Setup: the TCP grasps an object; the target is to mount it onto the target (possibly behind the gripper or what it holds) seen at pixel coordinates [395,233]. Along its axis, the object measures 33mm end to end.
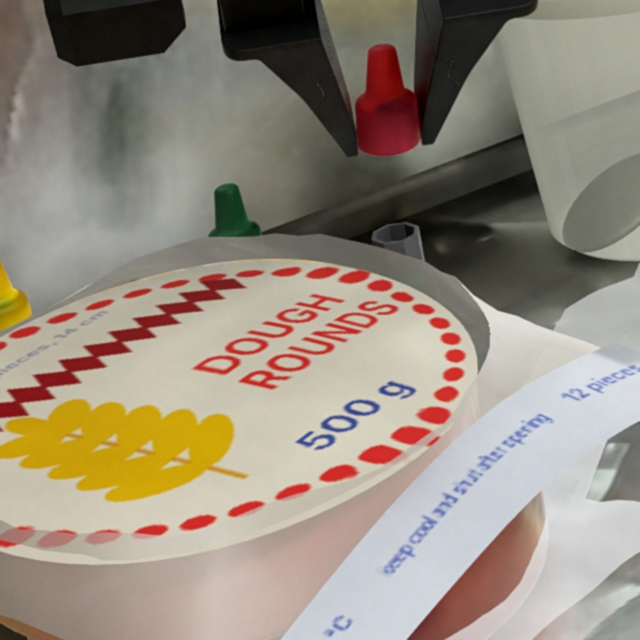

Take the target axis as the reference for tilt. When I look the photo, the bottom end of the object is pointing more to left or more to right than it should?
left

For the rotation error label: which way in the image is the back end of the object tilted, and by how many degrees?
Right, 3°

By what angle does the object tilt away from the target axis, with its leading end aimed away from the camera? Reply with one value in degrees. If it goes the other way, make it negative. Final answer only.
0

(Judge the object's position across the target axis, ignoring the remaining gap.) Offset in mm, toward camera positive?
7 mm

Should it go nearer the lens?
No

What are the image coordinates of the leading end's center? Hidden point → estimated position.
[389, 144]

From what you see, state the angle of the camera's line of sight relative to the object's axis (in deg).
68

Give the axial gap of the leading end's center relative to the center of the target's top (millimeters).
35

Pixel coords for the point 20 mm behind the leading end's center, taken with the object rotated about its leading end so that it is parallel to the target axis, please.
[379, 87]

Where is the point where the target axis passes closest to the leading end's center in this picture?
[377, 139]

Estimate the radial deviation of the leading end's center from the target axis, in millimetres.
8
